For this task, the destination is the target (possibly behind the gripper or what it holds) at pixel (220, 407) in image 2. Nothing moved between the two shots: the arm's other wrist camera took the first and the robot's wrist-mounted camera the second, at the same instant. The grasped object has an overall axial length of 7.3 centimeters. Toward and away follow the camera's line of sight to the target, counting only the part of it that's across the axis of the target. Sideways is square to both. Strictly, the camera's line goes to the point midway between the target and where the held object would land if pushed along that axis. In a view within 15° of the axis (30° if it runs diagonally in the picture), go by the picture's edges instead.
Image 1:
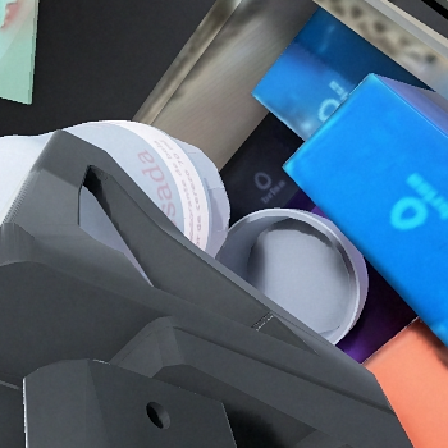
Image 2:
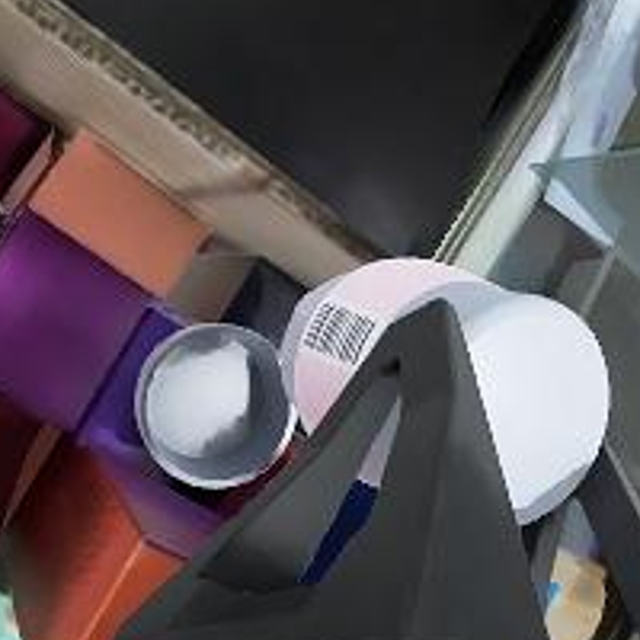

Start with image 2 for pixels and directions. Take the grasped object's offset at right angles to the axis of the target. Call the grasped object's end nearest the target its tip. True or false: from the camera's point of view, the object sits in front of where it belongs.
False

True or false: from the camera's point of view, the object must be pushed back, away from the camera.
False

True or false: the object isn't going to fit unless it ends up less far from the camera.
True

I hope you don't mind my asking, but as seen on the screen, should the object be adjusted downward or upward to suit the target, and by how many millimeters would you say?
Downward, 32 mm

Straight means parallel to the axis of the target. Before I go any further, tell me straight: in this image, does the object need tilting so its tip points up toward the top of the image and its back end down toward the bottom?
No
